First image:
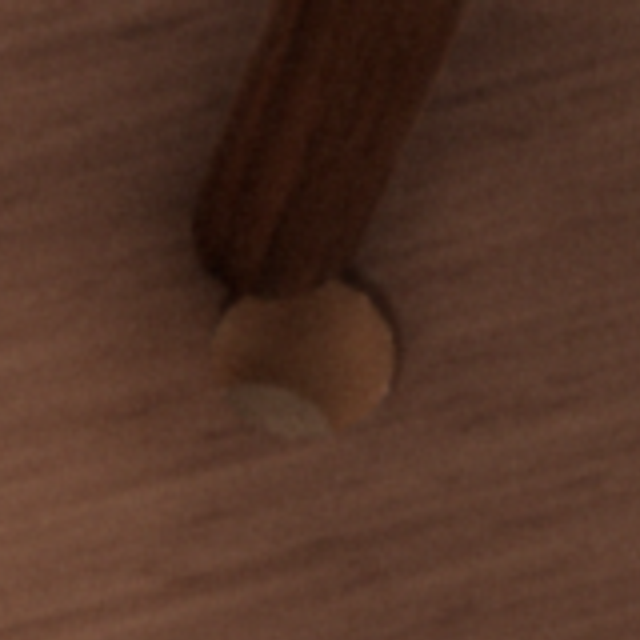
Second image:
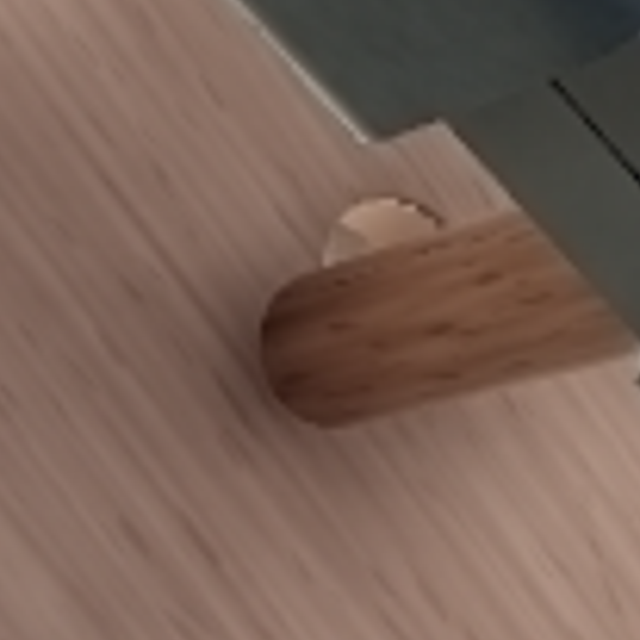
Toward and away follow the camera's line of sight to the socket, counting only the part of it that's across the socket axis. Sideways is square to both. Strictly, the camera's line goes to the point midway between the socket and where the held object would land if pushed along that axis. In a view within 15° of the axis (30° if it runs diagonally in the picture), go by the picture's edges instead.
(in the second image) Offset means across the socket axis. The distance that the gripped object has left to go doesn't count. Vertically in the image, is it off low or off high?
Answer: Low
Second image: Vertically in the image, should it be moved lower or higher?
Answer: Higher
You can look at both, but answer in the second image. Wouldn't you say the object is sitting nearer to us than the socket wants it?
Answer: Yes
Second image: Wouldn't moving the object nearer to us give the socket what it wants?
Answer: No
